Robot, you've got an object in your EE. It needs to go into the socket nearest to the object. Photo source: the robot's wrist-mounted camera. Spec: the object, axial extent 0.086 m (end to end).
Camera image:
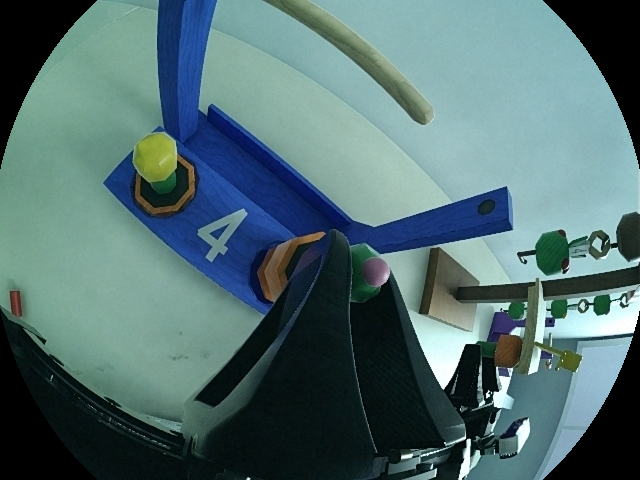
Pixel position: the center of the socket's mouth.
(283, 276)
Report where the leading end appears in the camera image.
(289, 276)
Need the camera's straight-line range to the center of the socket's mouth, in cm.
14.9 cm
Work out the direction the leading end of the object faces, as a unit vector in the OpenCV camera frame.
[-0.47, 0.16, 0.87]
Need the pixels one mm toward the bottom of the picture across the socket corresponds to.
1.5
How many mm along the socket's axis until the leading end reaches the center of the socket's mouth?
3.2 mm
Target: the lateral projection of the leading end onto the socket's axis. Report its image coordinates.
(285, 276)
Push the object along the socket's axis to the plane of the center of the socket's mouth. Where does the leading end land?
(287, 276)
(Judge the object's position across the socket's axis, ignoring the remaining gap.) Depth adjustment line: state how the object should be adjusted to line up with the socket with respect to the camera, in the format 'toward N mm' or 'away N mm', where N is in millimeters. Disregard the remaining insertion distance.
toward 2.9 mm
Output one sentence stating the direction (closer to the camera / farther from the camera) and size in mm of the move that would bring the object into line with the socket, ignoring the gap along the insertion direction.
Move it 2.9 mm closer to the camera.
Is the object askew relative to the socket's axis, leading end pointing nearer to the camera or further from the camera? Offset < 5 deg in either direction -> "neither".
neither
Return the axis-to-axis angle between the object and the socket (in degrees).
0 deg
